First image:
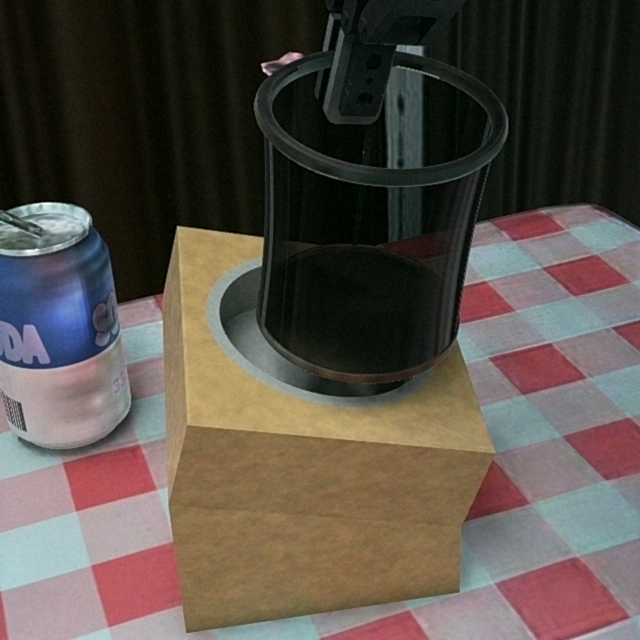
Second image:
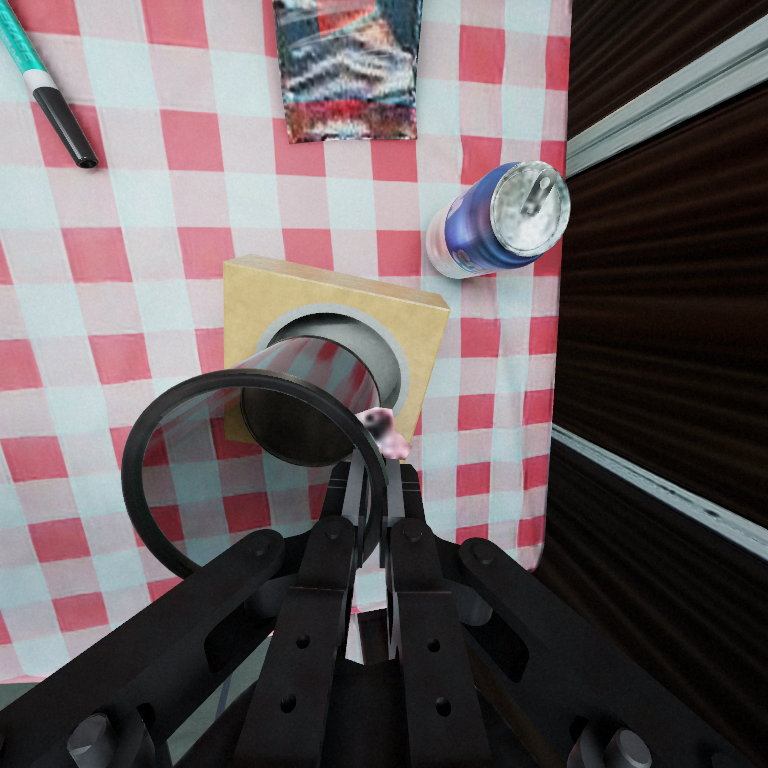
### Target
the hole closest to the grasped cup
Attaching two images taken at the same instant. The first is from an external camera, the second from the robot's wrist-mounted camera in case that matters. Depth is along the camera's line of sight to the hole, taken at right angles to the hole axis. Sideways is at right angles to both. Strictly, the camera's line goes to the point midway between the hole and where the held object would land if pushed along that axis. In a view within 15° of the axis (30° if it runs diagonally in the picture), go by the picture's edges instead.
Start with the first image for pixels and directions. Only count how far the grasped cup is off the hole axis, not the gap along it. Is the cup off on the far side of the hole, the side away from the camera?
No
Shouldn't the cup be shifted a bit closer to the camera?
No
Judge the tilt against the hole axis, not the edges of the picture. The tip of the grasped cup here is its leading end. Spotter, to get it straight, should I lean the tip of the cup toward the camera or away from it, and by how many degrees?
Toward the camera, 5.2°
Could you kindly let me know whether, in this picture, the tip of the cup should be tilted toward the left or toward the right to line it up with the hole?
The tip should be tilted toward the left.
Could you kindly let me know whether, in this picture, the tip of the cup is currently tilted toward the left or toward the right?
The tip is tilted toward the right.
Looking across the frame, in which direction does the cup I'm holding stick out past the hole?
To the right.
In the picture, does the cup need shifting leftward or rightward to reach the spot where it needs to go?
It needs shifting leftward.
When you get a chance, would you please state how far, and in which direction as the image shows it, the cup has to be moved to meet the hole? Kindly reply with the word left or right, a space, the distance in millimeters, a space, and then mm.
left 12.3 mm
